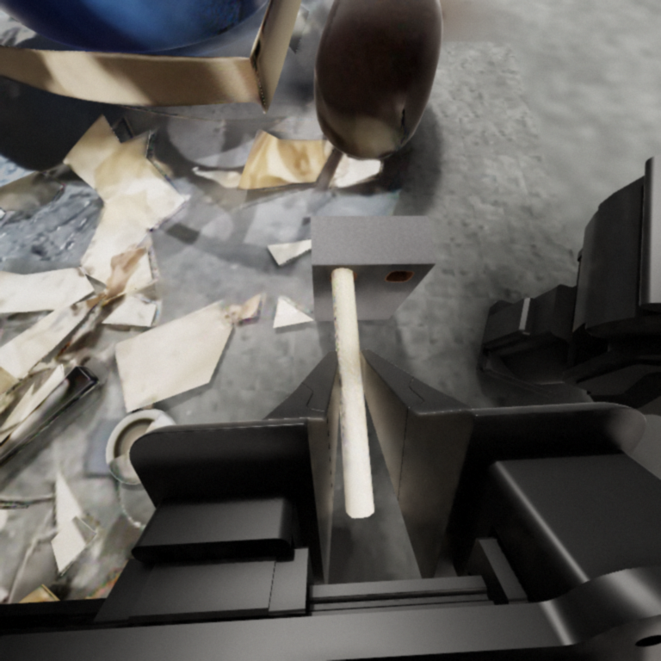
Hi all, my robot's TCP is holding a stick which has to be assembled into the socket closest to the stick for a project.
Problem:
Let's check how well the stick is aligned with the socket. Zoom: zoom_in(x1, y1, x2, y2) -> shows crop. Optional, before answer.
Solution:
zoom_in(290, 230, 410, 350)
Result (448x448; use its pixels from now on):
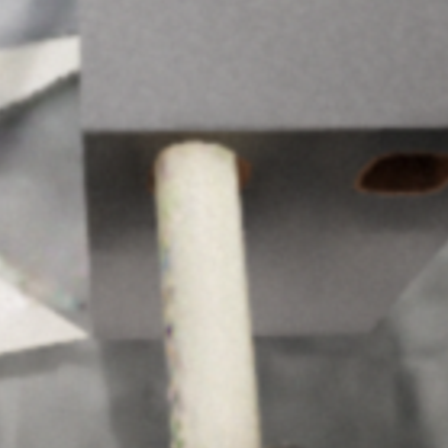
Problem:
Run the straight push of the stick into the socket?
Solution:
No. Shift the stick 7 mm away from the viewer. Then slide it straight in.
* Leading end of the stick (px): [193, 155]
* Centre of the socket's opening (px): [198, 177]
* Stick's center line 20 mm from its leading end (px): [203, 285]
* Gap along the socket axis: 0 mm
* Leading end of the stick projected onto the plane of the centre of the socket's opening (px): [193, 154]
